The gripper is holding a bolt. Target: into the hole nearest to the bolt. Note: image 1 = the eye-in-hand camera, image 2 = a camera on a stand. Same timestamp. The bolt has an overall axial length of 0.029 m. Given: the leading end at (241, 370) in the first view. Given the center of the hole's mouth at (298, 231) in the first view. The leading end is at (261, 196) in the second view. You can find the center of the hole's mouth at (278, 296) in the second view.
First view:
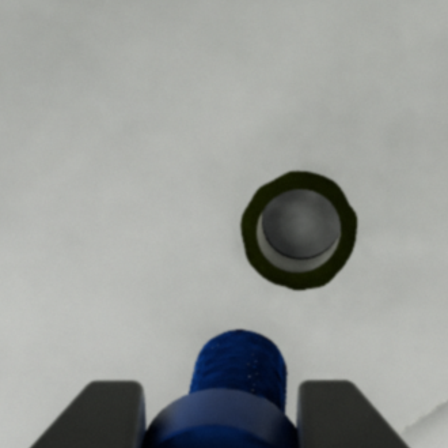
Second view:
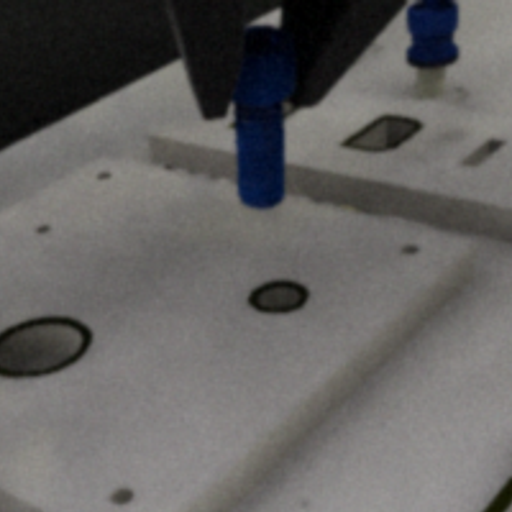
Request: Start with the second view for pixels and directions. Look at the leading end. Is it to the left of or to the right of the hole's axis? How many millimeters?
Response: left, 1.7 mm

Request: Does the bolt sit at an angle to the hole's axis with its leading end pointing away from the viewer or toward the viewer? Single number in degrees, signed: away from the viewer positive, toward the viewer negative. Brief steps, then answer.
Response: If it were straight, the bolt would be seen about 65° from end-on
It's seen about 59° from end-on
Its back end leans 65 - 59 = 6° toward the viewer, so its leading end points away from the viewer
Answer: 6

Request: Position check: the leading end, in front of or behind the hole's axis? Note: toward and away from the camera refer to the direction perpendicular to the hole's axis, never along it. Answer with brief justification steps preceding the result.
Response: Leading end at (261, 196), hole at (278, 296)
Gap along the axis ≈ 26.5 mm
Pushed straight in, it lands at (272, 321)
Its miss has a component of 24.4 px toward the viewer
Scale that way ≈ 2.64 px/mm
Offset = 24.4 / 2.64 = 9.2 mm
Answer: in front

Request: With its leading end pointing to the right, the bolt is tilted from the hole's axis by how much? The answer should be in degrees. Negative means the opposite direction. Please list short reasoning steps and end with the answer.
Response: Leading end at (261, 196)
20 mm back along its center line: (257, 91)
If it were straight, that would be at (251, 87)
The difference has a component of 5.3 px to the right
At about 6.02 px/mm, that's 5.3 / 6.02 = 0.9 mm
Its back end leans asin(0.9 / 20) = 3° that way, so its leading end points to the left
Answer: -3

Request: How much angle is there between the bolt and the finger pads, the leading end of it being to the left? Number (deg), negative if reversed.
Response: -4
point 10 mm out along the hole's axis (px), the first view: (294, 247)
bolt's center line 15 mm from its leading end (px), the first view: (229, 436)
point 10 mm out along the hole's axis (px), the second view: (275, 253)
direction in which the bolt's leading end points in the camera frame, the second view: [0.08, 0.73, 0.68]
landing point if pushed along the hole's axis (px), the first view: (260, 309)

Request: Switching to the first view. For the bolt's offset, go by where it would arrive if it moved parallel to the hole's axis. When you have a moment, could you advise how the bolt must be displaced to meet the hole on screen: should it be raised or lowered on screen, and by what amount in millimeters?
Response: Raised, 8.6 mm
